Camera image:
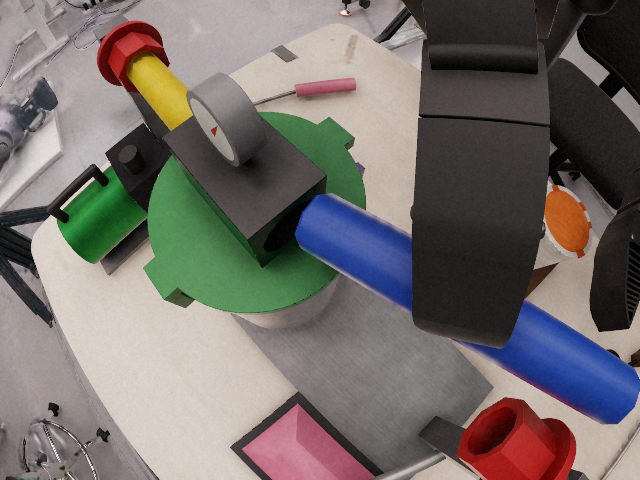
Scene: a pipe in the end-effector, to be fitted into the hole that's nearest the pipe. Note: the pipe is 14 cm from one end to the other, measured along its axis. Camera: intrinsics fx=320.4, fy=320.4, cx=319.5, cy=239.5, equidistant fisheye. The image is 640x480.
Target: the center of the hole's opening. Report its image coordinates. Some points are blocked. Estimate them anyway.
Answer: (291, 226)

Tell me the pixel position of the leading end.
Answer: (312, 218)

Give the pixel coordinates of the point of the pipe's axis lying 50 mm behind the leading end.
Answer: (432, 286)

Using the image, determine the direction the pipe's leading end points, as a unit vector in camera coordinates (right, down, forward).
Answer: [-0.81, -0.47, 0.36]

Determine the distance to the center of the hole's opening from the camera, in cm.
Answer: 13.1 cm

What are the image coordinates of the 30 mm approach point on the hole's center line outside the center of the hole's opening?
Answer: (342, 279)

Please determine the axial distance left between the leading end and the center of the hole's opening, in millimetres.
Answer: 6.9 mm

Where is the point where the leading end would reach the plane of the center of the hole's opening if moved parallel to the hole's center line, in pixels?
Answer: (300, 206)

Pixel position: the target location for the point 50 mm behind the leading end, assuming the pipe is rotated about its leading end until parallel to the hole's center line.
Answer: (408, 315)

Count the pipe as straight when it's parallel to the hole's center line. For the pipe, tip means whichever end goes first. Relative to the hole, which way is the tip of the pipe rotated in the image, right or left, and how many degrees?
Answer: Left, 14 degrees

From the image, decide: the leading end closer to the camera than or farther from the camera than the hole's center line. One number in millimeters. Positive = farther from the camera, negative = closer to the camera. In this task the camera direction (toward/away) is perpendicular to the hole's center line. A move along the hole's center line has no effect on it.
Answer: -8.9

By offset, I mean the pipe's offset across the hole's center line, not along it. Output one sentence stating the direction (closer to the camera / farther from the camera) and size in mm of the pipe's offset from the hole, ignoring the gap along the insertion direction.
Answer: The pipe is 8.9 mm closer to the camera.

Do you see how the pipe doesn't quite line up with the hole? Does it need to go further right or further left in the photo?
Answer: It needs to go further left.

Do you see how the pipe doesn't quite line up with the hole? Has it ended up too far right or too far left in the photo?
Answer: It's ended up too far right.

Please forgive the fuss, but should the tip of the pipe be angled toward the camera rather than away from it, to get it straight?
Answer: Yes

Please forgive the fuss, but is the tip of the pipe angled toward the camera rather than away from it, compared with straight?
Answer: No
